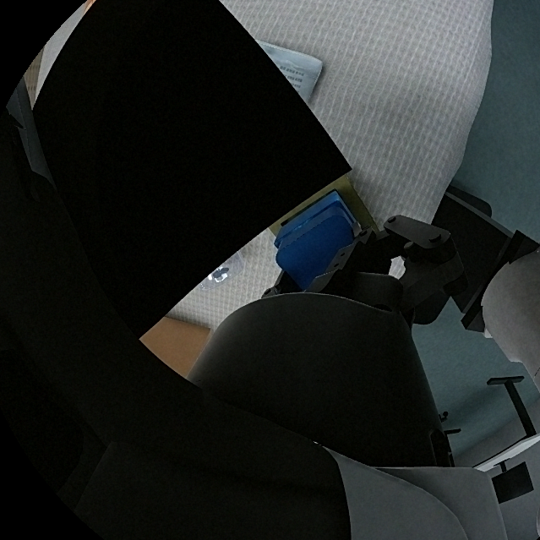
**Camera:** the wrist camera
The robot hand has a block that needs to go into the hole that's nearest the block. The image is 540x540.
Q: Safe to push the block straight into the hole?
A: Not yet. Move the block 0.9 mm left. Then slide it straight in.
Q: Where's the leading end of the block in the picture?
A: (326, 236)
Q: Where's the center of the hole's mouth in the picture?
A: (325, 232)
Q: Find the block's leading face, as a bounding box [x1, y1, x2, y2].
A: [279, 190, 371, 276]
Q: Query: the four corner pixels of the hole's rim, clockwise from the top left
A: (280, 223), (335, 188), (369, 241), (316, 271)
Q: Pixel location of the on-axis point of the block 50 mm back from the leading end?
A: (327, 260)
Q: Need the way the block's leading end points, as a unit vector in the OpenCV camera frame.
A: [0.00, -0.47, 0.88]
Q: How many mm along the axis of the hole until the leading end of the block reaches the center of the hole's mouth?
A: Hard to tell at this size: roughly 0 to 15 mm. A closer look would help.
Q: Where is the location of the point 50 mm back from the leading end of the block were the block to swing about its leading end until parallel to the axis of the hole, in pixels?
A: (325, 261)
